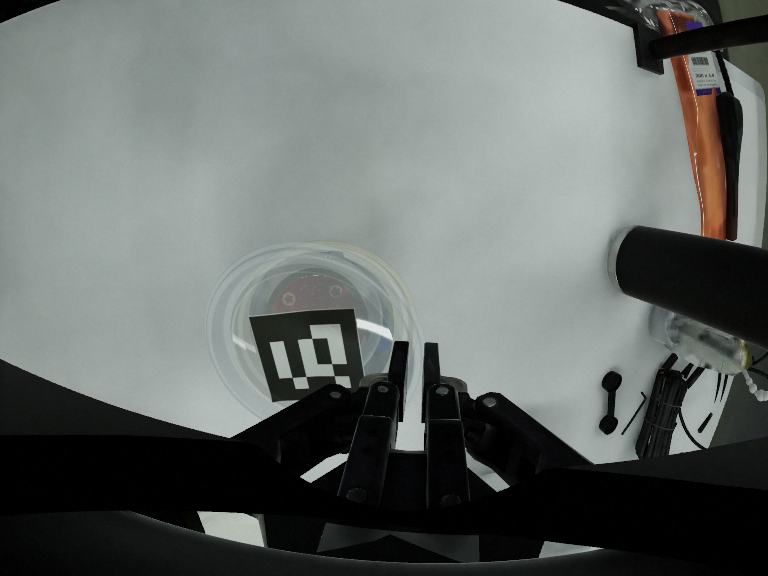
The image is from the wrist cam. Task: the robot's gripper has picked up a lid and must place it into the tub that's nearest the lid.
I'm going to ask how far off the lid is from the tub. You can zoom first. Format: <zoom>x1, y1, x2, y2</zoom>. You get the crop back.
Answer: <zoom>70, 160, 480, 570</zoom>
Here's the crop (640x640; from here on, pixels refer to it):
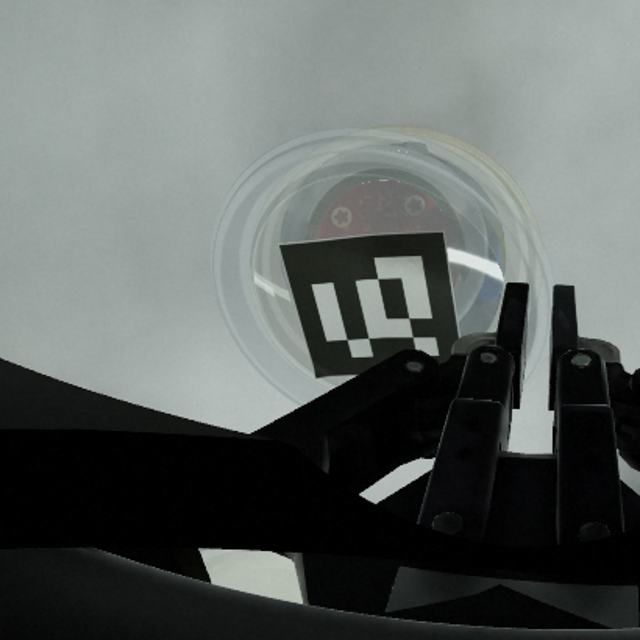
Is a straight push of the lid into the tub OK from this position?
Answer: Not yet. Swing the lid's rear end 16.8 degrees right and 7.9 degrees to the near side, pivoting on its leading end. Move the lid 8.1 mm right and 4.3 mm to the far side. Then slide it straight in.
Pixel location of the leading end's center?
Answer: (377, 293)
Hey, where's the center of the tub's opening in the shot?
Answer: (398, 277)
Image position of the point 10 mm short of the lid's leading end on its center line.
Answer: (370, 309)
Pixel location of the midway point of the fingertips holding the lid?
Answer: (539, 310)
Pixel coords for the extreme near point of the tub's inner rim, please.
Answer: (383, 134)
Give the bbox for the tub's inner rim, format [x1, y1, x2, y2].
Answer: [257, 136, 536, 399]
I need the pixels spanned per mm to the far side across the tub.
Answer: 2.4
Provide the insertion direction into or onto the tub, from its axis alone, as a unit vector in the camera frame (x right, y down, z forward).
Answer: [-0.20, -0.24, 0.95]
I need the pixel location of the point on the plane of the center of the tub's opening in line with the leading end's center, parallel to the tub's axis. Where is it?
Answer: (375, 269)
